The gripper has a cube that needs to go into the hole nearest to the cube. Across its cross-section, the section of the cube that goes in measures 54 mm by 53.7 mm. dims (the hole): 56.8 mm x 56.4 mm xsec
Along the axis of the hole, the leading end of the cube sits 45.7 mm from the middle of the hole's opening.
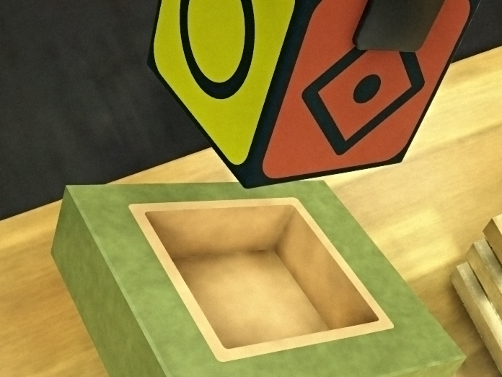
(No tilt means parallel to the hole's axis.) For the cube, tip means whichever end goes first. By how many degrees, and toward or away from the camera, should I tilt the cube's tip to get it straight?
5 degrees, toward the camera.
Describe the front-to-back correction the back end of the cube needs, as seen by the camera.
Leaning away from the camera
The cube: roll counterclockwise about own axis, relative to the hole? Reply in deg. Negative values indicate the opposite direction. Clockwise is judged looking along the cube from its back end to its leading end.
4
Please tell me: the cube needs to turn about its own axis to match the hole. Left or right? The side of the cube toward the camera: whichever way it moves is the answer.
left
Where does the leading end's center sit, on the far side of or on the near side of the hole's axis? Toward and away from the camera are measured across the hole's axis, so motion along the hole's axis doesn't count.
far side
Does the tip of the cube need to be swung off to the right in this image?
No.
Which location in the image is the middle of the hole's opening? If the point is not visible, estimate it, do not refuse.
x=263, y=266
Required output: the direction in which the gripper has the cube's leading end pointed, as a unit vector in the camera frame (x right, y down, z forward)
[-0.33, 0.69, 0.64]
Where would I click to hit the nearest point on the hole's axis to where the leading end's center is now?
x=319, y=145
